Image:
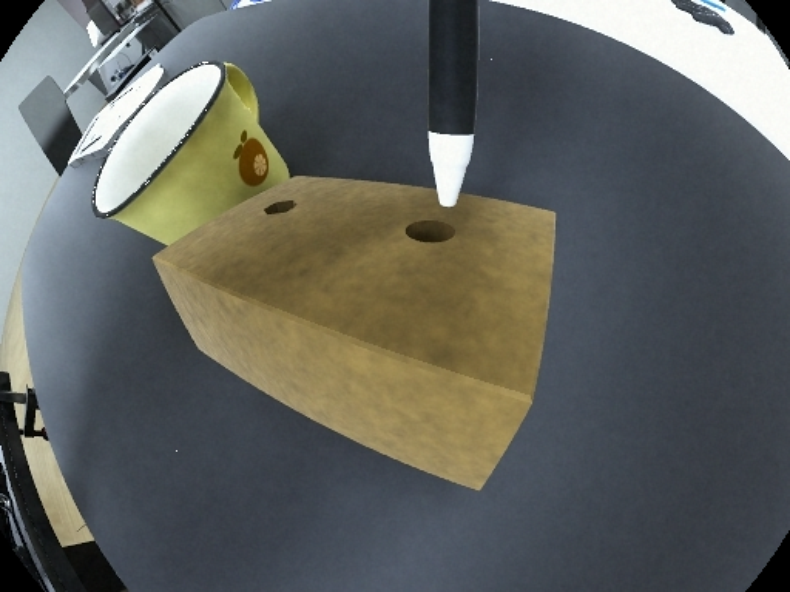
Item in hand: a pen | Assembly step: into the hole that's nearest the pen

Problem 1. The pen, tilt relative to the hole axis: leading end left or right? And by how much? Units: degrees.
Left, 1.1°
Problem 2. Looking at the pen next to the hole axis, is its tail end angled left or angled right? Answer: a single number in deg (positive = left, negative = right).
-1.1
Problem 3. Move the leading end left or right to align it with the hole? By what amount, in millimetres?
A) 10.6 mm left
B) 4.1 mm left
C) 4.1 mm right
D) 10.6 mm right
B
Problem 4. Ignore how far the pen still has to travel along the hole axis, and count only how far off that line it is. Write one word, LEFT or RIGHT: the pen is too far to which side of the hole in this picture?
RIGHT
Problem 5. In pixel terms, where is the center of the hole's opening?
(430, 230)
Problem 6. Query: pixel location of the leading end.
(447, 204)
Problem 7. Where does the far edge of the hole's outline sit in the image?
(431, 220)
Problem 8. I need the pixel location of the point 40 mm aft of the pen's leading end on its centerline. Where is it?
(453, 38)
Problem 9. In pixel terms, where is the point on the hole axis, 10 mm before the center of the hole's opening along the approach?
(431, 194)
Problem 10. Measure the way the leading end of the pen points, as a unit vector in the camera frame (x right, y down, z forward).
[0.02, 0.78, 0.63]
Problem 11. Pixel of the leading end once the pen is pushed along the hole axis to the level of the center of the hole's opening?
(446, 230)
